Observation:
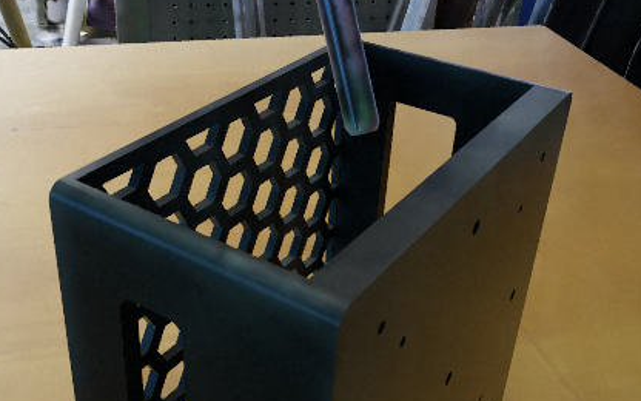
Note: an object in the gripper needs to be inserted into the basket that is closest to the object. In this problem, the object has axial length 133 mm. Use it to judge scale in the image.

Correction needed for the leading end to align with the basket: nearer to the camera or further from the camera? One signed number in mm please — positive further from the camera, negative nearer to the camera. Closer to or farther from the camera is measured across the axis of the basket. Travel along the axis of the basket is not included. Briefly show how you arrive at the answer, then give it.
Leading end at (363, 132), basket at (335, 126)
Gap along the axis ≈ 2.1 mm
Pushed straight in, it lands at (363, 140)
Its miss has a component of 11.7 px nearer to the camera
Scale that way ≈ 1.66 px/mm
Offset = 11.7 / 1.66 = 7.0 mm
Final answer: +7.0
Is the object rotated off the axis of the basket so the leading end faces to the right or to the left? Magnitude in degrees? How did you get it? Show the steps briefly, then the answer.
Leading end at (363, 132)
30 mm back along its center line: (338, 14)
If it were straight, that would be at (374, 16)
The difference has a component of 36.5 px to the left
At about 4.15 px/mm, that's 36.5 / 4.15 = 8.8 mm
Its rear end leans asin(8.8 / 30) = 17° that way, so its leading end points to the right
Final answer: Right, 17°
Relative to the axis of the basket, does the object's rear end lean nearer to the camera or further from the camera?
Further
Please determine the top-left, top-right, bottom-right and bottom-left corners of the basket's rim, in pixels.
(74, 180), (350, 39), (535, 85), (309, 280)
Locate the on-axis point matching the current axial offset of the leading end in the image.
(335, 119)
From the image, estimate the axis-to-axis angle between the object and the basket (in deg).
27°
